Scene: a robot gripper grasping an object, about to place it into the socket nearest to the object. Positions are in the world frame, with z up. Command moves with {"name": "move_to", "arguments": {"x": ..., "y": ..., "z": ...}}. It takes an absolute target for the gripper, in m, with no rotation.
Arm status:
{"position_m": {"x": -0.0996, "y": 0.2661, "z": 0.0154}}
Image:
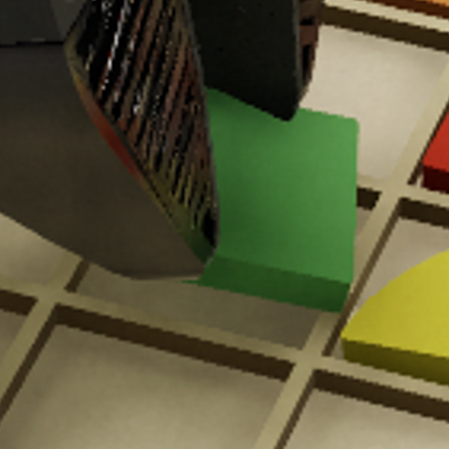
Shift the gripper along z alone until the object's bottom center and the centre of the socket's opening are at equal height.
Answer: {"name": "move_to", "arguments": {"x": -0.0996, "y": 0.2661, "z": 0.0100}}
